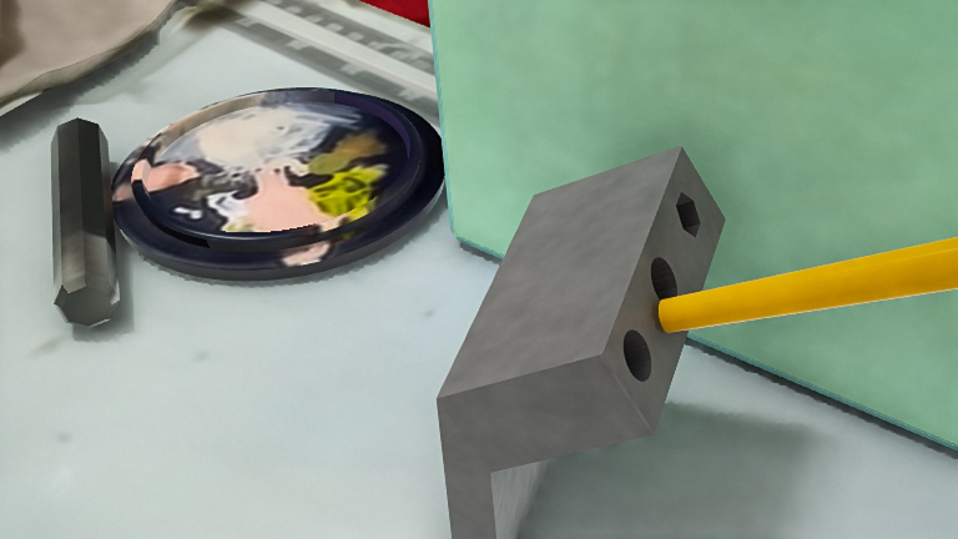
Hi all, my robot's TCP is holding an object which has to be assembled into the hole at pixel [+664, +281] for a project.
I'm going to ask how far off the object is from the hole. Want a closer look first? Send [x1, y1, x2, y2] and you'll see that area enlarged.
[600, 240, 810, 450]
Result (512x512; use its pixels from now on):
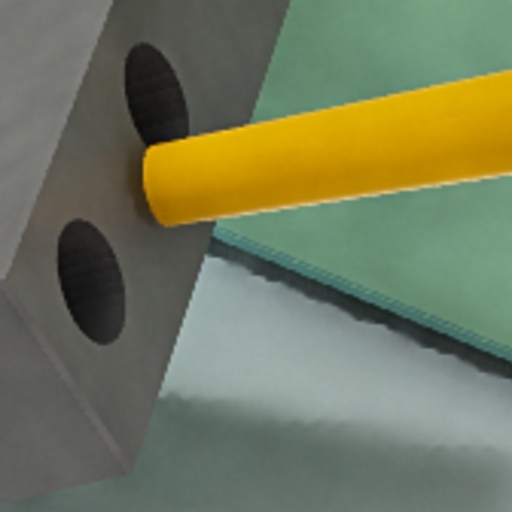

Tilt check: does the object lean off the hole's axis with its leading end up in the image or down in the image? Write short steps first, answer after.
Leading end at [160, 185]
20 mm back along its center line: [408, 141]
If it were straight, that would be at [396, 121]
The difference has a component of 22.9 px down in the image
At about 13.62 px/mm, that's 22.9 / 13.62 = 1.7 mm
Its rear end leans asin(1.7 / 20) = 5° that way, so its leading end points up in the image
Answer: up

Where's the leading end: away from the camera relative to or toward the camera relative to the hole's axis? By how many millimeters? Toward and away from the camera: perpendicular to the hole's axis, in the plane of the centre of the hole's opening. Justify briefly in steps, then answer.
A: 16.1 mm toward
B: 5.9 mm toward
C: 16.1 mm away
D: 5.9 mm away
Leading end at [160, 185], hole at [156, 102]
Gap along the axis ≈ 1.4 mm
Pushed straight in, it lands at [145, 190]
Its miss has a component of 35.5 px toward the camera
Scale that way ≈ 6.05 px/mm
Offset = 35.5 / 6.05 = 5.9 mm
Answer: B

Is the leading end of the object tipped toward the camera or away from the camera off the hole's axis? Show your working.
If it were straight, the object would be seen about 63° from end-on
It's seen about 67° from end-on
Its rear end leans 67 - 63 = 4° away from the camera, so its leading end points toward the camera
Answer: toward

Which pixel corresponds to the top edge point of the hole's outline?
[139, 42]

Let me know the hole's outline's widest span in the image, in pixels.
124 px

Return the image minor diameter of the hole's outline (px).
57 px

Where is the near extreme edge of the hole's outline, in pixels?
[128, 109]

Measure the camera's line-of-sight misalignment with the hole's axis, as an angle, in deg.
63°

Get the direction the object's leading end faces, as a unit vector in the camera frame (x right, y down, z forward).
[-0.86, 0.18, 0.48]

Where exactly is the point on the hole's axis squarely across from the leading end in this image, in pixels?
[172, 98]
